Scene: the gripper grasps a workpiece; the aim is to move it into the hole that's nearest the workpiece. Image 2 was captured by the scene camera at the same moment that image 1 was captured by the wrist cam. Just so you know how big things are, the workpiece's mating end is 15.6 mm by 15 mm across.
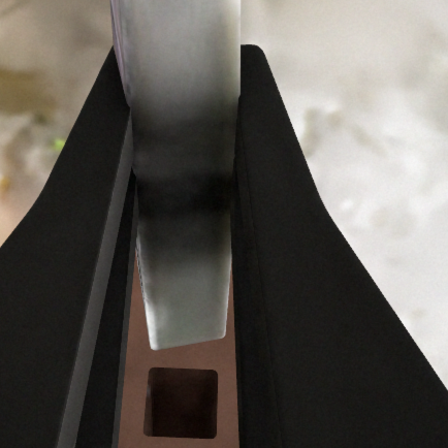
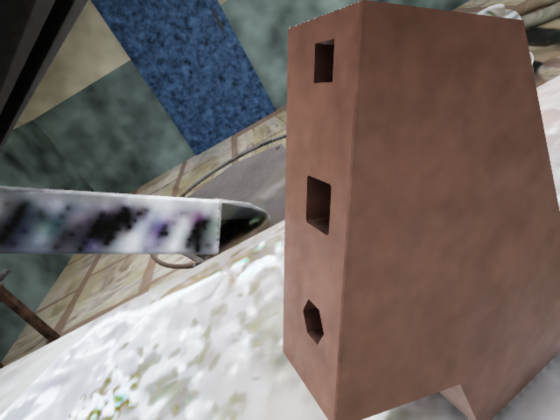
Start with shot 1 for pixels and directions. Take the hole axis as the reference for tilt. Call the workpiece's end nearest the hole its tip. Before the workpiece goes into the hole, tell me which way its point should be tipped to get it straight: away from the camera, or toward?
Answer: Toward
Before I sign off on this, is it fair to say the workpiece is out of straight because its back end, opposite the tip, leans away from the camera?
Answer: No
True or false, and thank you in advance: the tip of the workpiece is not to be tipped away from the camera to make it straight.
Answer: True
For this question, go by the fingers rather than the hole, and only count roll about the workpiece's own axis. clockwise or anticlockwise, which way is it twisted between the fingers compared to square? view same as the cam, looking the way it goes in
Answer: anticlockwise
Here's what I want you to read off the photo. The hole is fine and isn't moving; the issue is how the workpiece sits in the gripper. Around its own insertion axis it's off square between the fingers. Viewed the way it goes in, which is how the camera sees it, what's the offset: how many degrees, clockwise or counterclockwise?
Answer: 11.9 degrees counterclockwise
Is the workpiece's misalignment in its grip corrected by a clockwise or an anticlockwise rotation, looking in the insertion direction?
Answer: Clockwise
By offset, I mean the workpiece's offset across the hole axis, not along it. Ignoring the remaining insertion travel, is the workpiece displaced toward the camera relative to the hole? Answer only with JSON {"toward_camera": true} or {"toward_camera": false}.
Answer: {"toward_camera": false}
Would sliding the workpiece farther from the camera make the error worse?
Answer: Yes
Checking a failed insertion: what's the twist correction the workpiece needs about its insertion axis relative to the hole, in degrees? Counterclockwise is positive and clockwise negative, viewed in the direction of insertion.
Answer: -13.2°
